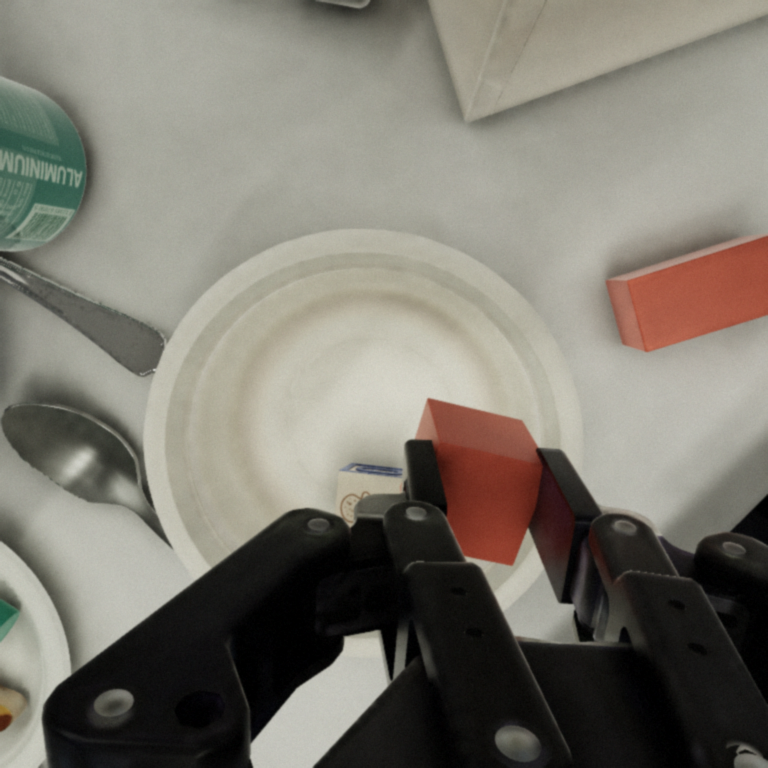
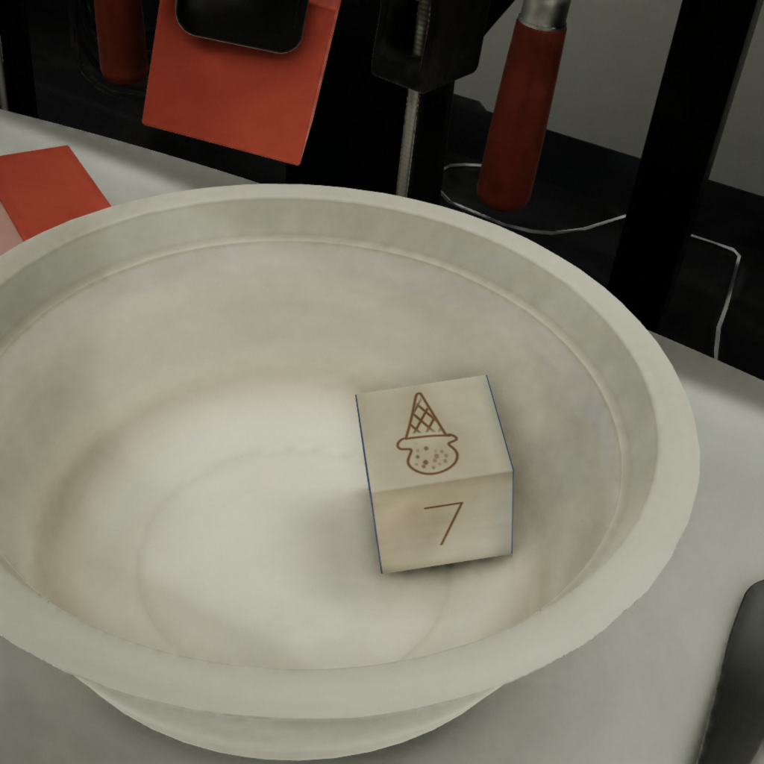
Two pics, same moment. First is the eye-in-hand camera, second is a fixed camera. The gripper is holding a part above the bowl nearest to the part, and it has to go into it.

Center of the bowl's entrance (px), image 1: (360, 454)
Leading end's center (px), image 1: (460, 454)
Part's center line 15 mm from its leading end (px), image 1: (468, 479)
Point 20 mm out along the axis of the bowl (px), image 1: (356, 470)
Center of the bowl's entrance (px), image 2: (304, 371)
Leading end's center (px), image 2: (232, 122)
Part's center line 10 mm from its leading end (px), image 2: (242, 73)
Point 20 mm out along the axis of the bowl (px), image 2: (308, 287)
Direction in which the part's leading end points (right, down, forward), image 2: [-0.26, 0.82, 0.50]
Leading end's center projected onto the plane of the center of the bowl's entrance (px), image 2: (233, 284)
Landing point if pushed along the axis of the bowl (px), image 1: (452, 425)
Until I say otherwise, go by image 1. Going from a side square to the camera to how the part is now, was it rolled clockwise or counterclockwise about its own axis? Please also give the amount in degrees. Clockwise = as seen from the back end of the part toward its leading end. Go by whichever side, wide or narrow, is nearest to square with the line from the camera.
34° clockwise
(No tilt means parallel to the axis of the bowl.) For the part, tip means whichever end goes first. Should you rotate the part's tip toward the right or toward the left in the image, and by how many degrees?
Toward the right, 5°
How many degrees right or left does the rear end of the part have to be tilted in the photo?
5° left.
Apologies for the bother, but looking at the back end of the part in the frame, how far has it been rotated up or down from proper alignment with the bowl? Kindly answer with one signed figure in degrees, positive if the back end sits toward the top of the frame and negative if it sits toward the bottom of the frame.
-12°
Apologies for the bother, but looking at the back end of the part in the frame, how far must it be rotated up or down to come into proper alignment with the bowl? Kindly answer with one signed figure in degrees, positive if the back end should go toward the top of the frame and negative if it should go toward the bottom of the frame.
+12°
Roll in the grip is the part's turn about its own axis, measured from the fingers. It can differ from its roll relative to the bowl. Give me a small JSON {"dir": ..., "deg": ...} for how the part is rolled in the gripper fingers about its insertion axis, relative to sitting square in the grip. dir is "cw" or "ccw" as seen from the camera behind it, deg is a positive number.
{"dir": "cw", "deg": 11}
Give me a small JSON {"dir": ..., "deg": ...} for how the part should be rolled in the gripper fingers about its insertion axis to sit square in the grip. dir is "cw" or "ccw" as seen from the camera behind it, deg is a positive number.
{"dir": "ccw", "deg": 11}
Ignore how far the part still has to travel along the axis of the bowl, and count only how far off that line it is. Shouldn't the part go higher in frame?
No
